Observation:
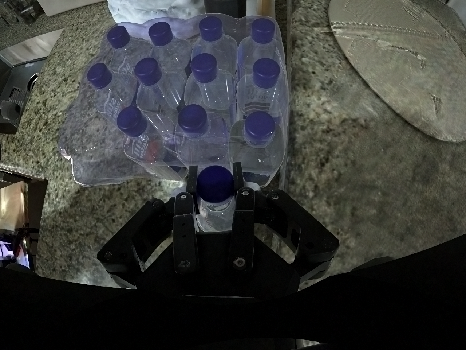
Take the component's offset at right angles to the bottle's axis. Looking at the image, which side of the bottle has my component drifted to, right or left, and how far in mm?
Right, 1.9 mm

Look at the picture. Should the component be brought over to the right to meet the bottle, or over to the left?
left

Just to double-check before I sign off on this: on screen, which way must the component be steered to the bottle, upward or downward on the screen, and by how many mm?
Downward, 4.9 mm

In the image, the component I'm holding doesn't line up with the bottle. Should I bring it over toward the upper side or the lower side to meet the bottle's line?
lower

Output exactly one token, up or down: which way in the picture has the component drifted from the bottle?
up

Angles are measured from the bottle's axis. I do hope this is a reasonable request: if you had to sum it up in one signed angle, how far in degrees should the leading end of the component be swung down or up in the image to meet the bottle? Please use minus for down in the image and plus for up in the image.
+4°

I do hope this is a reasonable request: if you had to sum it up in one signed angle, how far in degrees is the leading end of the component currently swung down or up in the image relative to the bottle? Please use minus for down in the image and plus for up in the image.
-4°
